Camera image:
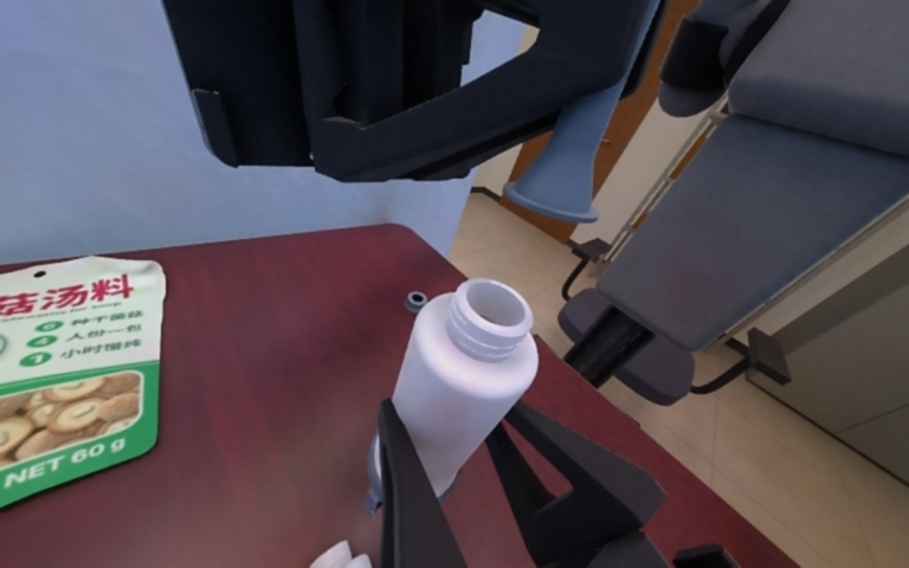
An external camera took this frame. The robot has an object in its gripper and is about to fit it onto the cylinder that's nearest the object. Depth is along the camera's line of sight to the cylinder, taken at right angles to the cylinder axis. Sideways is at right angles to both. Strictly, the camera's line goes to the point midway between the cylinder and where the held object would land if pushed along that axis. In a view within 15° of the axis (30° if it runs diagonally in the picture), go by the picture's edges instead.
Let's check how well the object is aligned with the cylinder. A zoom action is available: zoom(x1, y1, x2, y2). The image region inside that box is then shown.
zoom(340, 20, 740, 420)
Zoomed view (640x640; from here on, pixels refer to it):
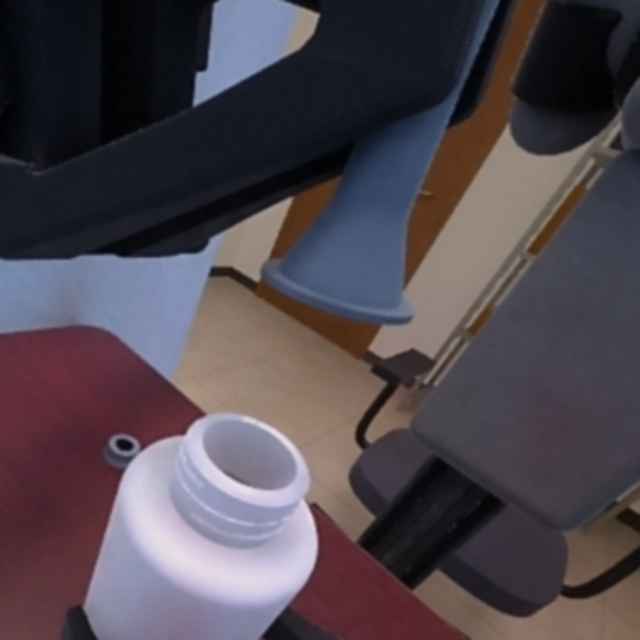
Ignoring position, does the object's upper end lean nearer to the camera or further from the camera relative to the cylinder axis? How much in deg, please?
0°
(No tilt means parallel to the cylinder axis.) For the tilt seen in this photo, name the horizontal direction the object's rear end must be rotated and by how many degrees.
Right, 5°
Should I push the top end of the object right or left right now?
Right
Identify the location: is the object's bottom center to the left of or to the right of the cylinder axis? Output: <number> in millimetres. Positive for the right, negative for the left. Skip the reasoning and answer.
0.1
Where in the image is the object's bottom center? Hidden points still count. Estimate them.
(334, 292)
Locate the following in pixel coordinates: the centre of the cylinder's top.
(250, 451)
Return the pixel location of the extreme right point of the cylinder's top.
(311, 483)
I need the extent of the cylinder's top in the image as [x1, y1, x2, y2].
[187, 410, 311, 503]
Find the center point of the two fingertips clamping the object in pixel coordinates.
(492, 22)
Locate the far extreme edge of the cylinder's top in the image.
(266, 421)
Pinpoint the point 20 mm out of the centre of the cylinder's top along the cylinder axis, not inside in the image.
(296, 362)
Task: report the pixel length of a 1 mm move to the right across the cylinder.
5.3
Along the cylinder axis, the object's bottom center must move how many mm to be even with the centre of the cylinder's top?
32.1 mm
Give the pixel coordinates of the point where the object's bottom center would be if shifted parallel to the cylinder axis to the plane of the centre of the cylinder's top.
(251, 450)
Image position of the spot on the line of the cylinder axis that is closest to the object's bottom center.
(333, 292)
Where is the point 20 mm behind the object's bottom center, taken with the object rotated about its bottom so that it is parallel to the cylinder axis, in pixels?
(416, 134)
